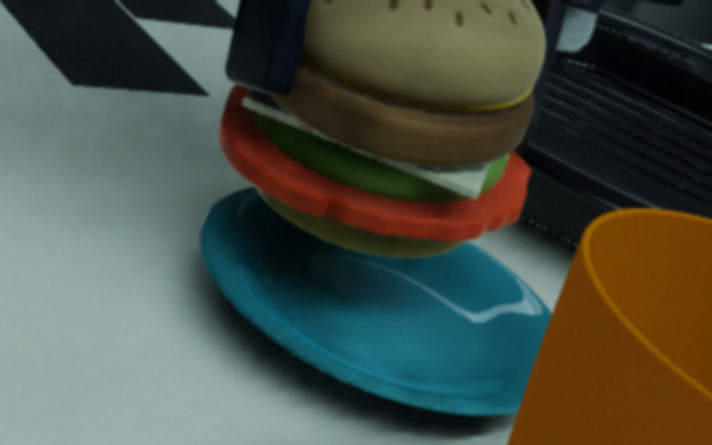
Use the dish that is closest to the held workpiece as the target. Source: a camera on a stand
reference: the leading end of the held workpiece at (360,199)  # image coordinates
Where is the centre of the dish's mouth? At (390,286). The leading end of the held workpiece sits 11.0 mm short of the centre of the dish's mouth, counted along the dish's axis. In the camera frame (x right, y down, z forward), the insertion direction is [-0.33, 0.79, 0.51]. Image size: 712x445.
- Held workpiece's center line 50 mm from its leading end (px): (414,16)
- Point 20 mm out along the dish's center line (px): (420,218)
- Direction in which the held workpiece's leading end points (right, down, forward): [-0.23, 0.80, 0.56]
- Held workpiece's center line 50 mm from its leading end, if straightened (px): (435,19)
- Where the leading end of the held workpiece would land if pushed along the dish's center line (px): (345,235)
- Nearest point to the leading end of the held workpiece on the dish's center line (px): (406,249)
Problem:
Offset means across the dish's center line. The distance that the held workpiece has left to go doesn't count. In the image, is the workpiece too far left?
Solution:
Yes
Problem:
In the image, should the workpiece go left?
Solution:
No
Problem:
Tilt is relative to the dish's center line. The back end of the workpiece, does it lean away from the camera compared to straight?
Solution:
No
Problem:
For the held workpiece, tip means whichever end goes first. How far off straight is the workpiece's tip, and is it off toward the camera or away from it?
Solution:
4°, away from the camera
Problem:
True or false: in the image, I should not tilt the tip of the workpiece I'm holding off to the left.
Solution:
False
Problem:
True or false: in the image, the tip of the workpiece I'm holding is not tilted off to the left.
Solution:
True
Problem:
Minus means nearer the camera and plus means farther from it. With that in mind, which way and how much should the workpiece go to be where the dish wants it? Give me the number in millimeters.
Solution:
-17.3 mm
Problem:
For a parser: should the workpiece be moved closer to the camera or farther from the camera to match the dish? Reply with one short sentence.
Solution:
It should be moved closer to the camera.
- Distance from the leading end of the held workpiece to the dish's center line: 23.2 mm
